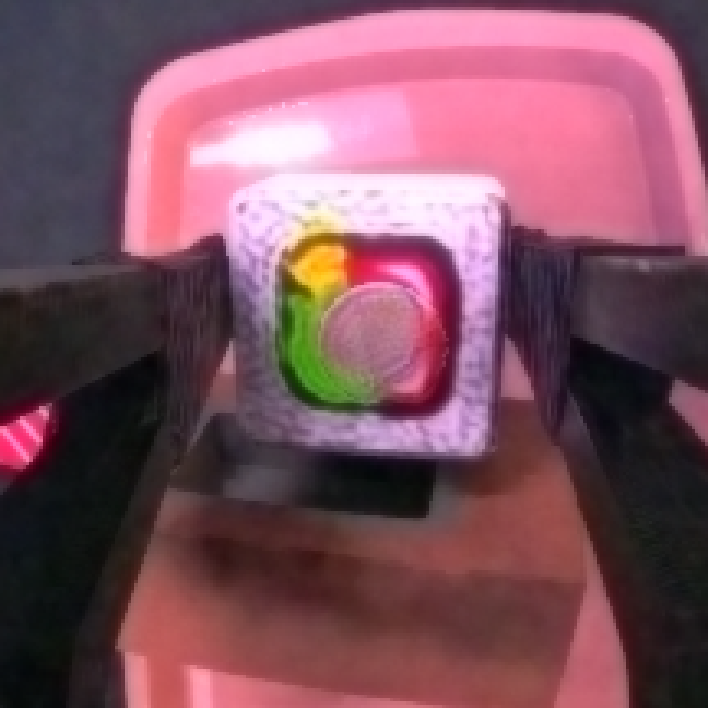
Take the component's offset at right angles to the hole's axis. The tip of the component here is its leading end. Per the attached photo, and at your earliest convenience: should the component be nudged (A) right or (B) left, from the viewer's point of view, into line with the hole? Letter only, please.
B
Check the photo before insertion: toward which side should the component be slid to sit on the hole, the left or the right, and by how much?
The left, 9.6 mm
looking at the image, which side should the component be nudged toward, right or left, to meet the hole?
left
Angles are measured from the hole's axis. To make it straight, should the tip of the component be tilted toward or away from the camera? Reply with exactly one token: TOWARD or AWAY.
AWAY
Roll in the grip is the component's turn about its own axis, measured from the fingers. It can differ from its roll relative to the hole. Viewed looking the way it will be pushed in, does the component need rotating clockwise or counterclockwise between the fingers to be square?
counterclockwise
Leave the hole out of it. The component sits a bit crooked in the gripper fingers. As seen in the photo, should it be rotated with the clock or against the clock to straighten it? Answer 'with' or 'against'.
against
